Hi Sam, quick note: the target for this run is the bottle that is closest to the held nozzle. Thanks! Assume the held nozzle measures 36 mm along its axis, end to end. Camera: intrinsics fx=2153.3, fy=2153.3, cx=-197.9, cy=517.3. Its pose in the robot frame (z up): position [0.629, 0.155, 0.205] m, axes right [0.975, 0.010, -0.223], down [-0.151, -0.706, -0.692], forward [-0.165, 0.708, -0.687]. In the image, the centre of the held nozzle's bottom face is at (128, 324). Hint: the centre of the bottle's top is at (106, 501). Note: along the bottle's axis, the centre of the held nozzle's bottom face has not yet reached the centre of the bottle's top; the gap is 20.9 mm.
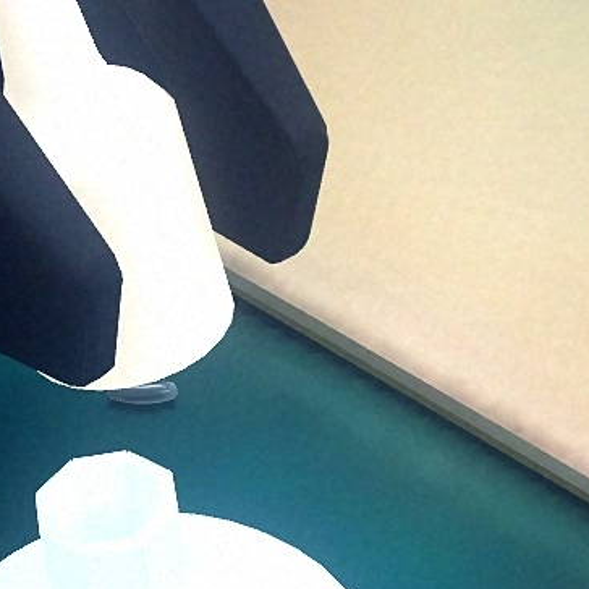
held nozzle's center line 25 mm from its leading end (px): (58, 55)
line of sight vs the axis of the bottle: 45 degrees
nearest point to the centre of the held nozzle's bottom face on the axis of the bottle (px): (74, 323)
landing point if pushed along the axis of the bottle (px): (156, 503)

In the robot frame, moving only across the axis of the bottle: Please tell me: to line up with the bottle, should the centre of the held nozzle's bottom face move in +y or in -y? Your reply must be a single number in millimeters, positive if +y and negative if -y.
1

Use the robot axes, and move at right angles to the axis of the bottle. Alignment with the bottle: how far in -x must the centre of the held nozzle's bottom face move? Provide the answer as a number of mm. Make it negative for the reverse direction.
4

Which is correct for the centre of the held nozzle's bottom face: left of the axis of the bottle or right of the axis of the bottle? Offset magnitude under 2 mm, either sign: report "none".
right

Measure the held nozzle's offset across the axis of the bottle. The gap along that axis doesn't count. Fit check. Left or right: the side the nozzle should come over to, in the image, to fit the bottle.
Left

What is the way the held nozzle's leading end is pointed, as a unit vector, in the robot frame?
[0.08, -0.10, -0.99]

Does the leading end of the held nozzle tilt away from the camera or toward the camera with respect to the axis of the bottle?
toward

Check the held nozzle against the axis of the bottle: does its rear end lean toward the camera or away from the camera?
away

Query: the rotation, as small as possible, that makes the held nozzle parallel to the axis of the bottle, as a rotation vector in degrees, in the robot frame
[6, 5, 0]

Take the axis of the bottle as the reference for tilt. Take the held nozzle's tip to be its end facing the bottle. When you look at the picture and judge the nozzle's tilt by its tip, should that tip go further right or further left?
The tip should go further left.

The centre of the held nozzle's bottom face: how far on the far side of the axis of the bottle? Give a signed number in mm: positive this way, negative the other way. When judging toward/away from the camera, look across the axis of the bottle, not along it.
-1
